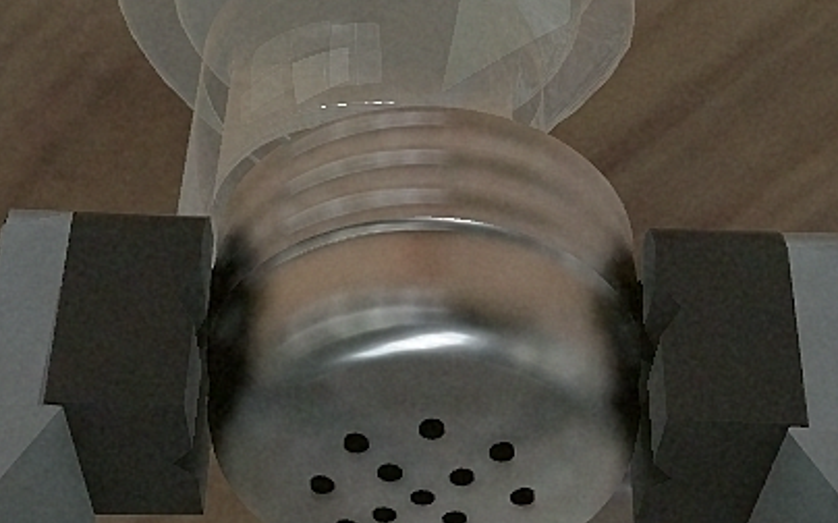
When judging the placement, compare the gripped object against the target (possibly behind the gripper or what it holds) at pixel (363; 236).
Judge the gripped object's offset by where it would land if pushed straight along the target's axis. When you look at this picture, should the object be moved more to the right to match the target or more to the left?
left
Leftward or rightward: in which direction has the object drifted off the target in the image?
Rightward
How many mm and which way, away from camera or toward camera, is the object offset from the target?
2 mm toward the camera.
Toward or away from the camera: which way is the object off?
Toward the camera
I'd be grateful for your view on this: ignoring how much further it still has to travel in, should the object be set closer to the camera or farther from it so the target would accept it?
farther
